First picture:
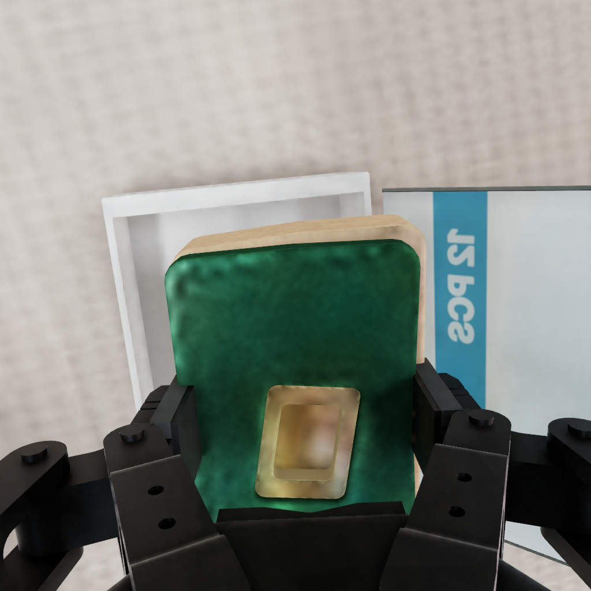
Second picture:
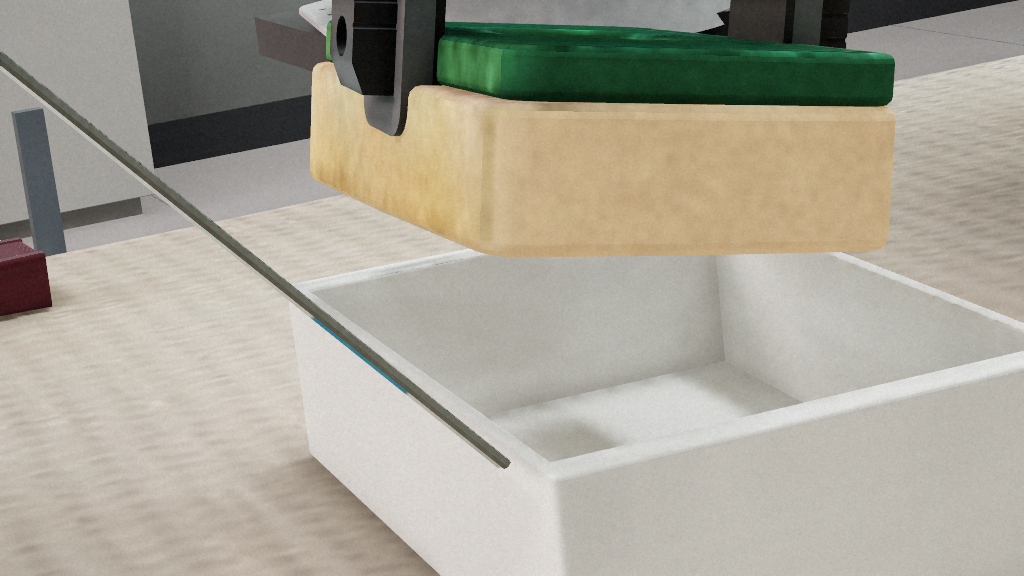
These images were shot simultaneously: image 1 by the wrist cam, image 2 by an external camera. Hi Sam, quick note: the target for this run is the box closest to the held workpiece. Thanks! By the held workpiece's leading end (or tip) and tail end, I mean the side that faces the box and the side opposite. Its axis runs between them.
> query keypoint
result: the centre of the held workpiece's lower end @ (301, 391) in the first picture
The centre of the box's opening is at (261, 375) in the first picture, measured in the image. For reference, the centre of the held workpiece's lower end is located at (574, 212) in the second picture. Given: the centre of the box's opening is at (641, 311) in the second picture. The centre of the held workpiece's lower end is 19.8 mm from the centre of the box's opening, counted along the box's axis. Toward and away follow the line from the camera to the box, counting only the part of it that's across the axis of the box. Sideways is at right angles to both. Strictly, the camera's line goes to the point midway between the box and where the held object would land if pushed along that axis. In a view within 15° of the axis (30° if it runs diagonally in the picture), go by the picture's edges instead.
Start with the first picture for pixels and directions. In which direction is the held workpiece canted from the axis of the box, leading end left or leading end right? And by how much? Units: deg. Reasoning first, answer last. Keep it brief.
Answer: Leading end at (301, 391)
30 mm back along its center line: (303, 442)
If it were straight, that would be at (322, 434)
The difference has a component of 20.3 px left
At about 3.65 px/mm, that's 20.3 / 3.65 = 5.6 mm
Its tail end leans asin(5.6 / 30) = 11° that way, so its leading end points right
Answer: Right, 11 deg

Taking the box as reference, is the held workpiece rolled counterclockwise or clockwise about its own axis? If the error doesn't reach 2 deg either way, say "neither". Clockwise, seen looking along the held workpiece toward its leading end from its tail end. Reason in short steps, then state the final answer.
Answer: Across its leading end, its midline runs from (194, 397) to (408, 385)
Matched to the box, that would run from (194, 398) to (408, 384)
So it's rolled about 1° clockwise
Answer: neither

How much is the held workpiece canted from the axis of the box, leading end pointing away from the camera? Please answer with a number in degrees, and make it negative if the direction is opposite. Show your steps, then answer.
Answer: If it were straight, the held workpiece would be seen about 26° from end-on
It's seen about 27° from end-on
Its tail end leans 27 - 26 = 1° away from the camera, so its leading end points toward the camera
Answer: -1
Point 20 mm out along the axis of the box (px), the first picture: (269, 397)
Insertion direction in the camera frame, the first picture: [-0.18, -0.22, 0.96]
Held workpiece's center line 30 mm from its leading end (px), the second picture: (582, 34)
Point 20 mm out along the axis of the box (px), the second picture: (630, 199)
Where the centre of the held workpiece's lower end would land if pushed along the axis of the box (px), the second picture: (586, 323)
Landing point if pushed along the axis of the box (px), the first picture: (290, 369)
